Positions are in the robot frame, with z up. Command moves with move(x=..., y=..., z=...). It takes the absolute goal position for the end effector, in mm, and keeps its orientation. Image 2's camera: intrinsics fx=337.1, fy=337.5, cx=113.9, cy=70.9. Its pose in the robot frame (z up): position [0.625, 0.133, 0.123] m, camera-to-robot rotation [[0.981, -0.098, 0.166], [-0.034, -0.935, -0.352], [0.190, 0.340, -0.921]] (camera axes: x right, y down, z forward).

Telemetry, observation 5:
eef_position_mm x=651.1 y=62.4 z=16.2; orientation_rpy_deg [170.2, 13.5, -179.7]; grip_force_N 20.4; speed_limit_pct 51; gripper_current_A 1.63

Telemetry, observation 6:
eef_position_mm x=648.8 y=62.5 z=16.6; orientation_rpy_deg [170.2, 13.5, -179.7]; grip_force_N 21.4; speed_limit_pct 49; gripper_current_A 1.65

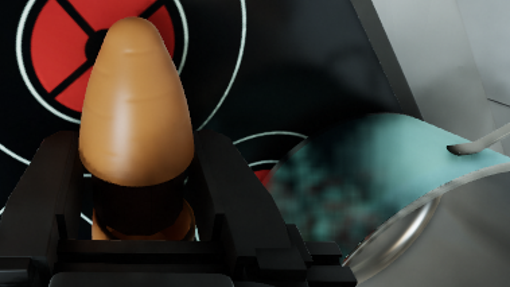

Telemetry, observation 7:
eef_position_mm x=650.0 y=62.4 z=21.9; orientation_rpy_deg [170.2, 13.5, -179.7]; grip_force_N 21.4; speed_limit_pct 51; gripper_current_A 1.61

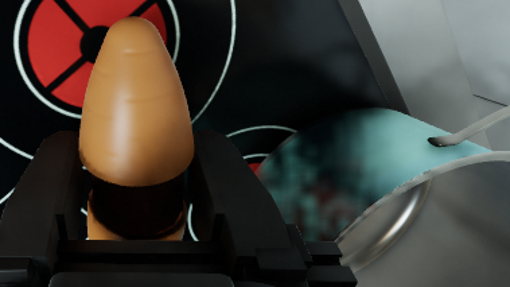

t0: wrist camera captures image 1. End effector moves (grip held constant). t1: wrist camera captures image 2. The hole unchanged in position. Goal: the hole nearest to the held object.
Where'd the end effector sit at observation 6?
x=648.8 y=62.5 z=16.6
